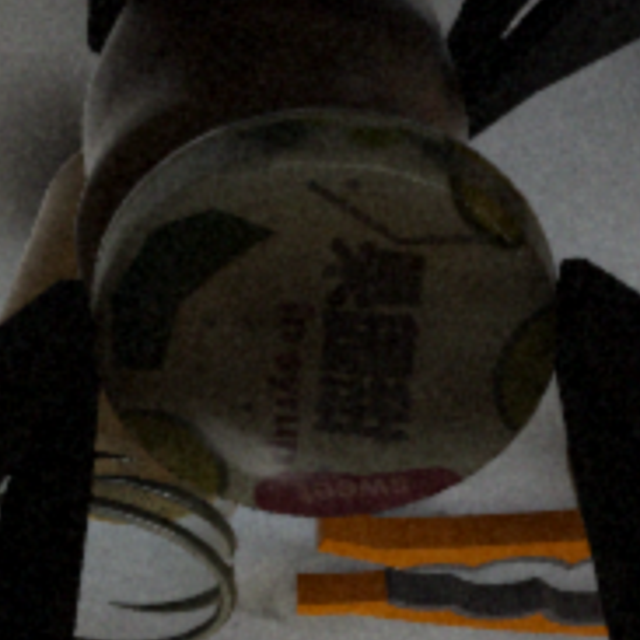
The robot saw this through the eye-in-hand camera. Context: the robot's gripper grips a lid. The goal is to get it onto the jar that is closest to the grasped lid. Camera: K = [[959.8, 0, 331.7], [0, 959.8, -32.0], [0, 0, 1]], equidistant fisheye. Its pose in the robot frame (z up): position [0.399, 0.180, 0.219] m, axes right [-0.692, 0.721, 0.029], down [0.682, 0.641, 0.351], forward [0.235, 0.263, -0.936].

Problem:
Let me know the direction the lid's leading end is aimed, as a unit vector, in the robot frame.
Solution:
[0.08, 0.08, -0.99]

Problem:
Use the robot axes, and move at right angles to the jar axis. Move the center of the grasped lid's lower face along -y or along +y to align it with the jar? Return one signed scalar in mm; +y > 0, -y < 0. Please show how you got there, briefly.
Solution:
Move right ≈ -7.3 mm, along [-0.68, 0.74, 0.00]
Move to the far side ≈ -0.3 mm, along [0.74, 0.68, 0.00]
y: -7.3 × 0.74 + -0.3 × 0.68 = -5.6 mm
Answer: -5.6

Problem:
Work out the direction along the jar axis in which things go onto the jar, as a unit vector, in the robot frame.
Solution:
[0.00, 0.00, -1.00]

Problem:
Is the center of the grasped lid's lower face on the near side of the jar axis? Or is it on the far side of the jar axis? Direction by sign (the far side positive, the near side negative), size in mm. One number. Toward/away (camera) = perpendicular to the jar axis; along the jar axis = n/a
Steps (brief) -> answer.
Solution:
Leading end at (325, 316), jar at (268, 283)
Gap along the axis ≈ 6.2 mm
Pushed straight on, it lands at (324, 285)
Its miss has a component of 1.5 px to the far side
Scale that way ≈ 5.79 px/mm
Offset = 1.5 / 5.79 = 0.3 mm
Answer: +0.3

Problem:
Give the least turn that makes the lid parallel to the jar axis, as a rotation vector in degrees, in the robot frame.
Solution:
[-5, 4, 0]

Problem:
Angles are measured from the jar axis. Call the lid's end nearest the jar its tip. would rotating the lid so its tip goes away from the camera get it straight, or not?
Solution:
no

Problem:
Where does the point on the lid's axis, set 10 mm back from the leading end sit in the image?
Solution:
(326, 363)

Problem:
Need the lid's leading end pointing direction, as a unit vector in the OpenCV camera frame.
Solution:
[-0.02, -0.24, 0.97]

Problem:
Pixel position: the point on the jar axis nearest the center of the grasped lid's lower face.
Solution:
(266, 314)

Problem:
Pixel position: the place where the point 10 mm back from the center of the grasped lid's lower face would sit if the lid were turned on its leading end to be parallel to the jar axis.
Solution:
(327, 370)
